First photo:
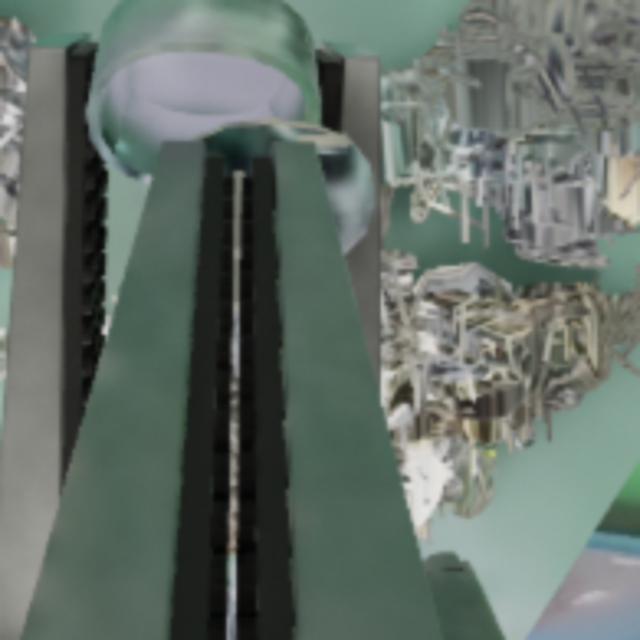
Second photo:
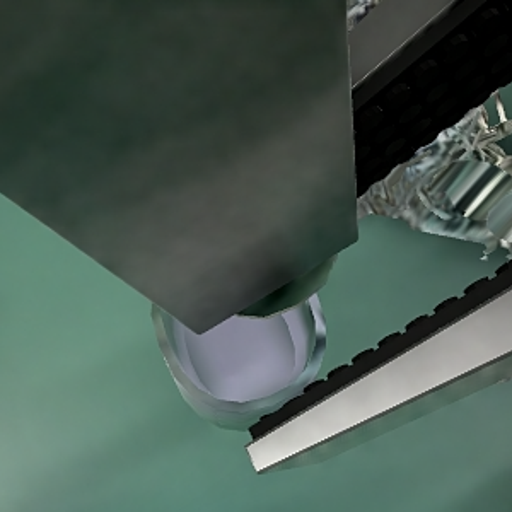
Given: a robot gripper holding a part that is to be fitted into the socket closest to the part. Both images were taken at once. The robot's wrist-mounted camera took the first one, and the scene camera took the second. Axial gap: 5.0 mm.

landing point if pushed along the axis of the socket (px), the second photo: (255, 252)
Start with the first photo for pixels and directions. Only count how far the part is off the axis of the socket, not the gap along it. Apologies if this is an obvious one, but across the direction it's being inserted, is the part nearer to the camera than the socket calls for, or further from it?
further
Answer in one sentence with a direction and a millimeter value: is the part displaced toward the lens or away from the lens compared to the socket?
It is displaced 6.9 mm away from the lens.
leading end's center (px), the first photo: (270, 195)
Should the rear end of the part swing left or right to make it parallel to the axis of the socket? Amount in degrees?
right, 1°
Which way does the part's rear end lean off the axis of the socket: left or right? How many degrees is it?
left, 1°
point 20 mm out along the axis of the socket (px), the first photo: (199, 257)
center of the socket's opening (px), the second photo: (237, 317)
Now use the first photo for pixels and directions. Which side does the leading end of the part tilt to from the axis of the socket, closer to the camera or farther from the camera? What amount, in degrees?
farther, 13°
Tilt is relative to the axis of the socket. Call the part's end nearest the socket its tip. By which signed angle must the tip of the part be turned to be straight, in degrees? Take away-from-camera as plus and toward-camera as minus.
-13°
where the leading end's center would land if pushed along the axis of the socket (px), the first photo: (268, 164)
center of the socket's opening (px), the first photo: (203, 122)
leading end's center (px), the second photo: (255, 233)
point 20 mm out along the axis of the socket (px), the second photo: (232, 245)
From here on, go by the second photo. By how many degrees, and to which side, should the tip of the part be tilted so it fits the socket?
12° to the left
